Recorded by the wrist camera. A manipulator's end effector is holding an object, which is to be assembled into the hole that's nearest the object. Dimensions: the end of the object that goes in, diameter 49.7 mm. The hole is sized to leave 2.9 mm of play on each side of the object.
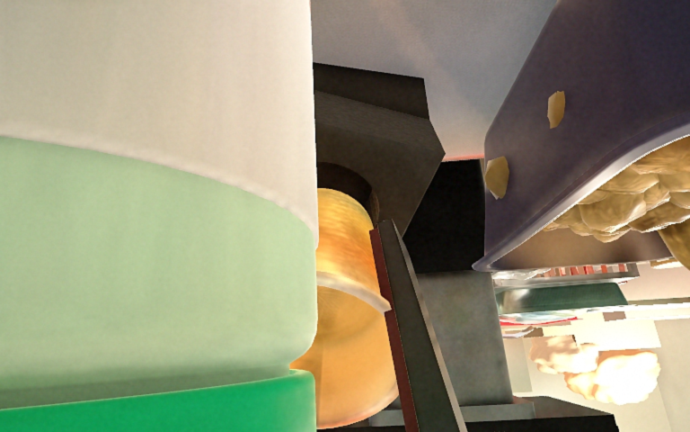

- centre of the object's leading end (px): (321, 233)
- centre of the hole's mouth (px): (317, 214)
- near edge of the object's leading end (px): (322, 186)
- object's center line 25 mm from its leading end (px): (317, 266)
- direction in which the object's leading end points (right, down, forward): [0.01, -0.47, 0.88]
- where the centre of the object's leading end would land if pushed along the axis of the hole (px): (321, 222)
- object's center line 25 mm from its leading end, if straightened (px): (322, 276)
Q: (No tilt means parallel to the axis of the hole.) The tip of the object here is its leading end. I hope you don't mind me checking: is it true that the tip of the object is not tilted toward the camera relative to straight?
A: Yes
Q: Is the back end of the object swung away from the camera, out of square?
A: No
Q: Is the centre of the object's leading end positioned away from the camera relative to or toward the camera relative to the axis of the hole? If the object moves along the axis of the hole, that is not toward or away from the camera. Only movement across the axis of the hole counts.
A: away
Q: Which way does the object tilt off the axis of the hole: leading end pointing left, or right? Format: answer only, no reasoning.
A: right
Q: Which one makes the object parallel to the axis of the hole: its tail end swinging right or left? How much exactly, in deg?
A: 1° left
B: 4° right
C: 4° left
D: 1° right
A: B
